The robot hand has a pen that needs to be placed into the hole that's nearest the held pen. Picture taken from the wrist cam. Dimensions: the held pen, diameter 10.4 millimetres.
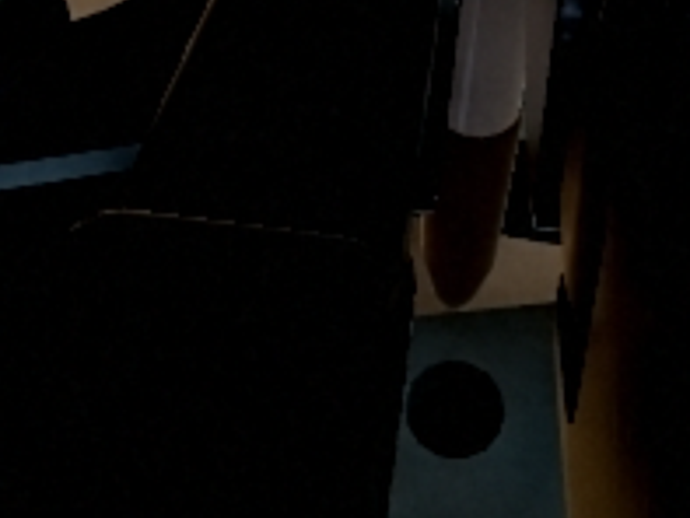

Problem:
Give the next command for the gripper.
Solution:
Move the pen 2 mm right. Then slide it straight in.
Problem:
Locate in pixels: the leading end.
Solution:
(453, 302)
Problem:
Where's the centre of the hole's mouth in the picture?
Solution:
(454, 407)
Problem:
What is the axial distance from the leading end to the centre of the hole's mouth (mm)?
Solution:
22
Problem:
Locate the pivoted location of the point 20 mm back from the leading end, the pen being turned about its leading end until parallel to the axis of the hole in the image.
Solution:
(466, 191)
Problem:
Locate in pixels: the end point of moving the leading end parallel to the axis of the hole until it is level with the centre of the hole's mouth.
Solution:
(440, 405)
